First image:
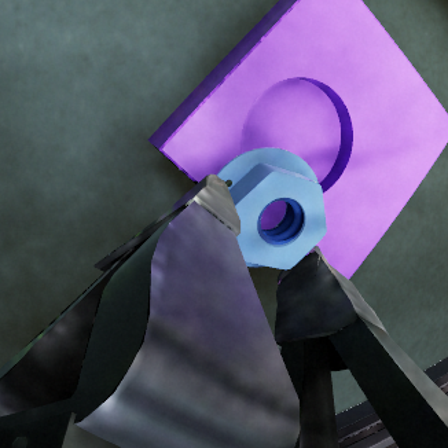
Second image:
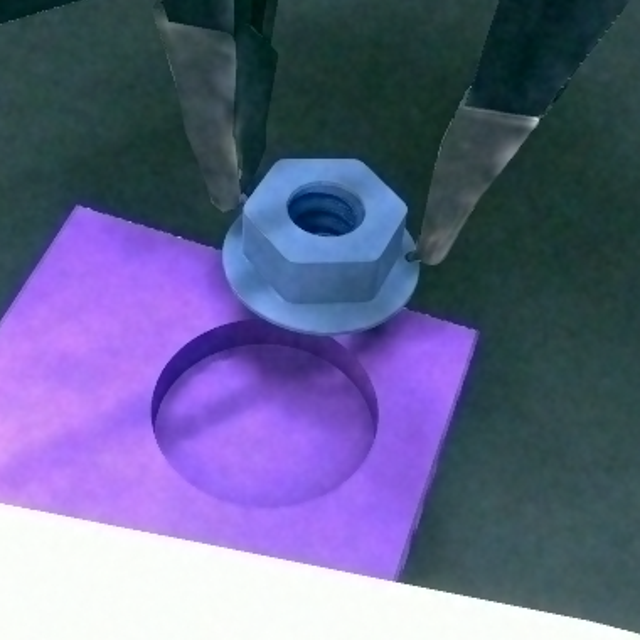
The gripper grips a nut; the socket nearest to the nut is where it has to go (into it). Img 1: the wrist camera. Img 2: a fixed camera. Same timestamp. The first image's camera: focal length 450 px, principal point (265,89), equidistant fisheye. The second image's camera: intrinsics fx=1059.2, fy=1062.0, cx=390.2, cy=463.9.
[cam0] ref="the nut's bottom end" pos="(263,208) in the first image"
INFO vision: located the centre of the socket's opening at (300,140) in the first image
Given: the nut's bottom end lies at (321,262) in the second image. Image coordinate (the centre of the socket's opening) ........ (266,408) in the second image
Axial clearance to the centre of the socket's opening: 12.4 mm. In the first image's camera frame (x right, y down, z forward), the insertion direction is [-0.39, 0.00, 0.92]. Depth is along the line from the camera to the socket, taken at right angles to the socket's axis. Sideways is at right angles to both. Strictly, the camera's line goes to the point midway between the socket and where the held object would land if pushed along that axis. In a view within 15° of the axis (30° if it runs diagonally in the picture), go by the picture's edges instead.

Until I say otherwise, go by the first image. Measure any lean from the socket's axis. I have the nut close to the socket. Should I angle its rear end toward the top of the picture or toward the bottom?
Top
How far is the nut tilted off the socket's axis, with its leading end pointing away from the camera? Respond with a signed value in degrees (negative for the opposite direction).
0
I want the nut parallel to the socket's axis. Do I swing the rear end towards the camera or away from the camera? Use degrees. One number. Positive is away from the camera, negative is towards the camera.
0
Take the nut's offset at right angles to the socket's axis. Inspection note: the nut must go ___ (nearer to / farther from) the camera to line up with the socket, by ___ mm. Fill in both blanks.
Farther from, 9 mm
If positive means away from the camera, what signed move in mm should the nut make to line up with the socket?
+9 mm
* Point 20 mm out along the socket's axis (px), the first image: (334,148)
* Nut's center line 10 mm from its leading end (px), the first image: (278,219)
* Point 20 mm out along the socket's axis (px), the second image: (267,336)
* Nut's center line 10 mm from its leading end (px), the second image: (325,219)
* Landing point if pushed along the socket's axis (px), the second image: (317,308)
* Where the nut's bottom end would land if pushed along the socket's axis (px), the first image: (247,198)
